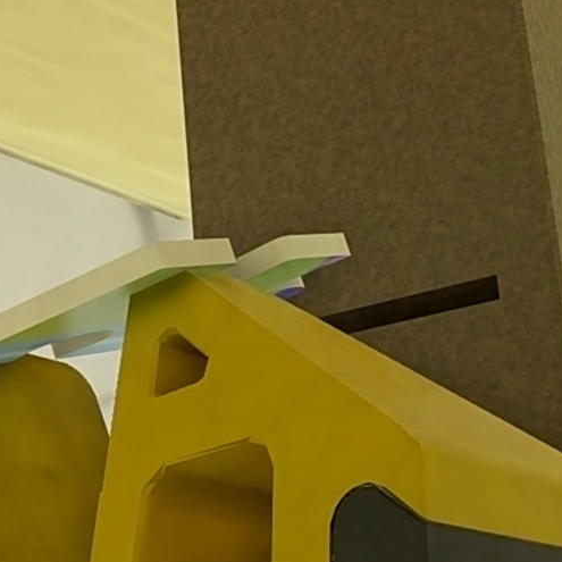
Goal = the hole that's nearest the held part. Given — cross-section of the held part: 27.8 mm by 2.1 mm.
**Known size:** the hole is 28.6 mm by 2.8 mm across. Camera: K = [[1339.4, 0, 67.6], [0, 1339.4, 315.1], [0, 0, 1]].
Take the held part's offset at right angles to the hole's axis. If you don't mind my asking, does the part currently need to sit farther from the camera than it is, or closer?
farther

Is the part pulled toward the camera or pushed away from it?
pulled

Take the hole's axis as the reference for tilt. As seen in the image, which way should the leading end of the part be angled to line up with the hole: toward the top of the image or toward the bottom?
bottom

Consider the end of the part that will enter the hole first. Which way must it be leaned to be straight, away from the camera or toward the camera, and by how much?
Toward the camera, 7°

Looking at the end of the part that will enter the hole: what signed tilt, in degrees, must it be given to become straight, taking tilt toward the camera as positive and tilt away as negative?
7°

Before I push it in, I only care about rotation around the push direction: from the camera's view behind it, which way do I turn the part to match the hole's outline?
Clockwise

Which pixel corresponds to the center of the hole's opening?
(379, 314)

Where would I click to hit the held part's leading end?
(281, 289)

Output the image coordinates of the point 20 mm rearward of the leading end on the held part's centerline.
(167, 301)

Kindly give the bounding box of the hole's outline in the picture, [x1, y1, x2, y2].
[272, 274, 499, 350]

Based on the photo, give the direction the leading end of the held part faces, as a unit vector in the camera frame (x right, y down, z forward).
[0.63, -0.07, 0.77]

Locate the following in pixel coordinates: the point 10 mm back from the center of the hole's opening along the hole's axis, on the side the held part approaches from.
(334, 299)

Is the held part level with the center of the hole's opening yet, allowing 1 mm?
No

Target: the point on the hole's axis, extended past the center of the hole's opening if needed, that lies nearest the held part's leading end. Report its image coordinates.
(271, 277)

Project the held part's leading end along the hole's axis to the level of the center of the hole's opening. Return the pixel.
(389, 325)
